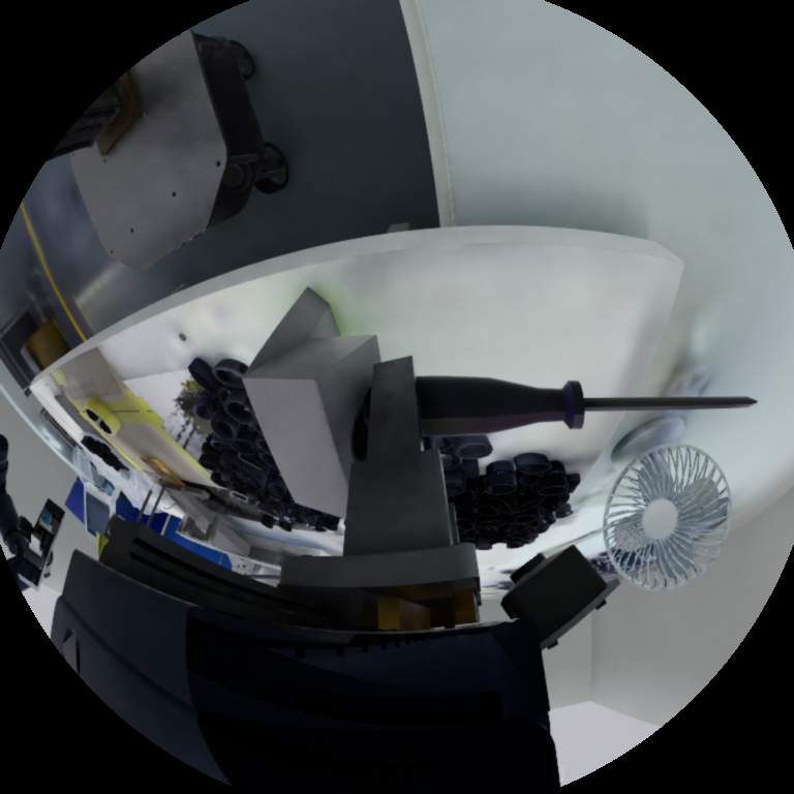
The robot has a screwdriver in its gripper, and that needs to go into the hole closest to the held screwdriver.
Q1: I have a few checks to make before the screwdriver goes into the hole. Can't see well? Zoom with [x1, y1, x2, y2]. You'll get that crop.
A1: [330, 270, 610, 550]
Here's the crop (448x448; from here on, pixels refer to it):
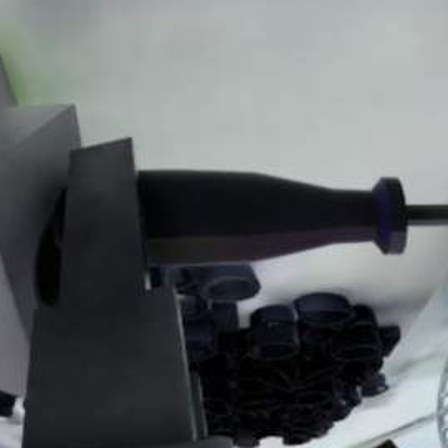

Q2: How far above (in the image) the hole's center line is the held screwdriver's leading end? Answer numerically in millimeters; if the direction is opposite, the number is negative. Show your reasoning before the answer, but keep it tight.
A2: Leading end at (69, 218), hole at (63, 260)
Gap along the axis ≈ 1.3 mm
Pushed straight in, it lands at (65, 218)
Its miss has a component of 42.6 px toward the top of the picture
Scale that way ≈ 3.44 px/mm
Offset = 42.6 / 3.44 = 12.4 mm
=> 12.4

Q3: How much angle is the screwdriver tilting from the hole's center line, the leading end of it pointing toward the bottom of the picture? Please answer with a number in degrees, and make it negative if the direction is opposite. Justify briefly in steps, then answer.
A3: Leading end at (69, 218)
50 mm back along its center line: (245, 218)
If it were straight, that would be at (245, 231)
The difference has a component of 11.8 px toward the top of the picture
At about 3.94 px/mm, that's 11.8 / 3.94 = 3.0 mm
Its back end leans asin(3.0 / 50) = 3° that way, so its leading end points toward the bottom of the picture
=> 3

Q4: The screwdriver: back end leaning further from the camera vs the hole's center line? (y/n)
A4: No

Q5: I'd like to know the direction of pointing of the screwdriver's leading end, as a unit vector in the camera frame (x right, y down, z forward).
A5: [-0.92, 0.01, 0.40]
